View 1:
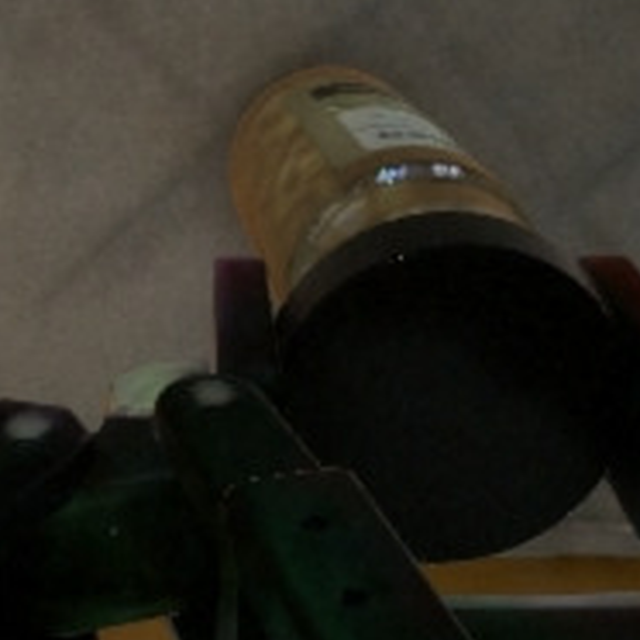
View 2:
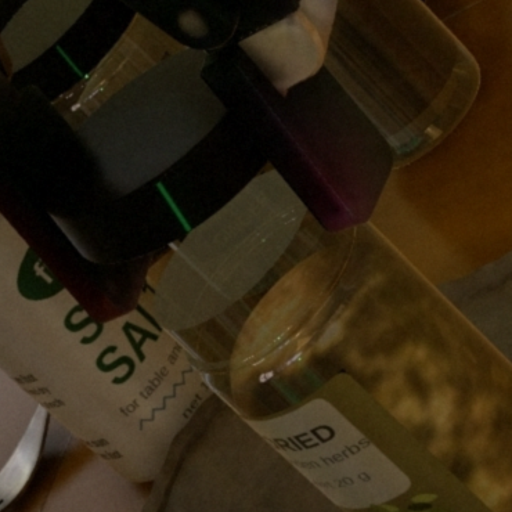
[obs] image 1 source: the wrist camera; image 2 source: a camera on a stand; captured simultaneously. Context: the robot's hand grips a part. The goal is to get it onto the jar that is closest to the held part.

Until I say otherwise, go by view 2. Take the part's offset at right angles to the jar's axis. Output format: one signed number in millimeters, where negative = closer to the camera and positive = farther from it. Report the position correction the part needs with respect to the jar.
4.4
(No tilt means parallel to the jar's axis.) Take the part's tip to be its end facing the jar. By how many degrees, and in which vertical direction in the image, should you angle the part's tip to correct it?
7° up
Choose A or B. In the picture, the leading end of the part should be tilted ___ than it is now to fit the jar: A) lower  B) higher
B
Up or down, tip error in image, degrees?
Down 7°
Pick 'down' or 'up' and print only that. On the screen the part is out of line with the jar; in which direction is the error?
up
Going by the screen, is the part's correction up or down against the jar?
The correction is down on the screen.
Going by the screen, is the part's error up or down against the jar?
The error is up on the screen.
